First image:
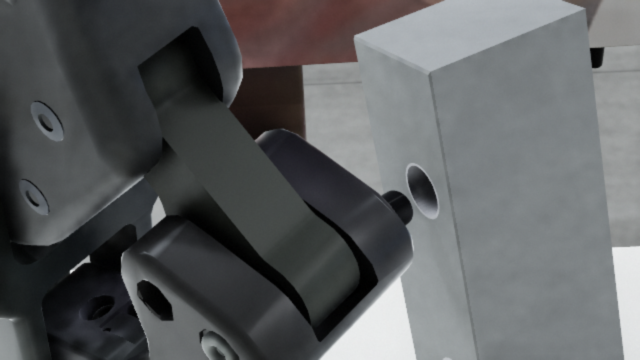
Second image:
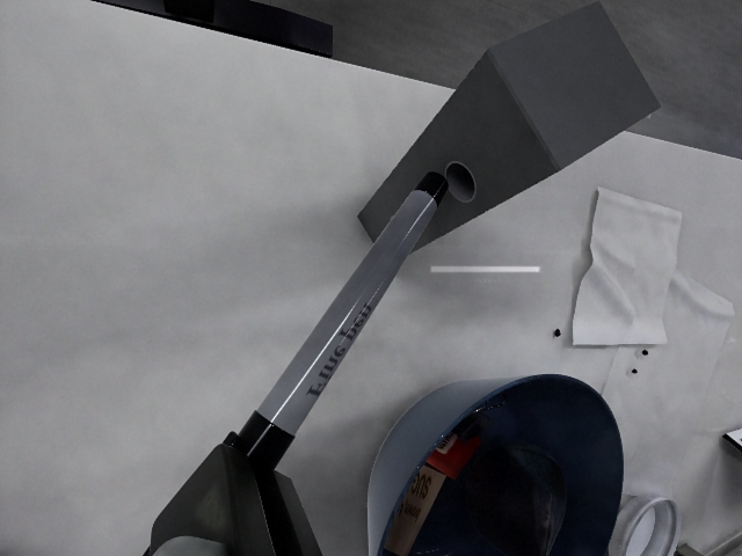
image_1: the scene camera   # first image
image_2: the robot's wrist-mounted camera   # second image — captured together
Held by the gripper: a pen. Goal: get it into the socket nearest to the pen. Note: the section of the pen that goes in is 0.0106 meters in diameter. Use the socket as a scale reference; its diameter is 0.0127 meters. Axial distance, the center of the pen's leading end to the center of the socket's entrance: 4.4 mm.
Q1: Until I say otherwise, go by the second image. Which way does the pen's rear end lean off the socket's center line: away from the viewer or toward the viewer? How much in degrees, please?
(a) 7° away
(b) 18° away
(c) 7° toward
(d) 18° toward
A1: c

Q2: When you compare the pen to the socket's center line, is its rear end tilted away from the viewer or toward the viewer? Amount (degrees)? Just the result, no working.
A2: 7° toward

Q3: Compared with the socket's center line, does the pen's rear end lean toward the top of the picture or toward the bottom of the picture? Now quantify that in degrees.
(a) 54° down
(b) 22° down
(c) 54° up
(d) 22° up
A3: b

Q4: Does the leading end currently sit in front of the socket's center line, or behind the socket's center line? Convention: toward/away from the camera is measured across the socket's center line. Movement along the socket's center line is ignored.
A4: behind

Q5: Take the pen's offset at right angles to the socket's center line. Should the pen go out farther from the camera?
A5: No

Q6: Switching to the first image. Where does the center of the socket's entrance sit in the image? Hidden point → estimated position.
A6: (422, 191)

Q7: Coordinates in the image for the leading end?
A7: (399, 206)

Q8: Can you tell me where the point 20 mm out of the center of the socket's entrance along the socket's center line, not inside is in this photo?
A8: (348, 223)

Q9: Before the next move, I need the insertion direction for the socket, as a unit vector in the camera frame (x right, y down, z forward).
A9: [0.86, -0.37, 0.35]

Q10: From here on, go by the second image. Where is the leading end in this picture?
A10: (437, 181)

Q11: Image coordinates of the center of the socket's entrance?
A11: (459, 182)

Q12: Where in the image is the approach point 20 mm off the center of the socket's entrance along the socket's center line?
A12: (411, 209)

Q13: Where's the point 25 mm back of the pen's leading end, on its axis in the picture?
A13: (399, 237)

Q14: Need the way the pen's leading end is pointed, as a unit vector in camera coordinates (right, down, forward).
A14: [0.52, -0.78, 0.35]

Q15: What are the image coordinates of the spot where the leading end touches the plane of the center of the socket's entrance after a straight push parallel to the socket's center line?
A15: (447, 175)

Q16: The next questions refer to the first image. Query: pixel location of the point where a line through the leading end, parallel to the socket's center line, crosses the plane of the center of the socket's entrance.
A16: (415, 199)

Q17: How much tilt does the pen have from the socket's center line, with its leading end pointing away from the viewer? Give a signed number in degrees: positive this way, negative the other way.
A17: +22

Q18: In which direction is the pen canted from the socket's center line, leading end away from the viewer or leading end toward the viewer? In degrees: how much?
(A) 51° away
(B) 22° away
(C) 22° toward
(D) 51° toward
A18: B
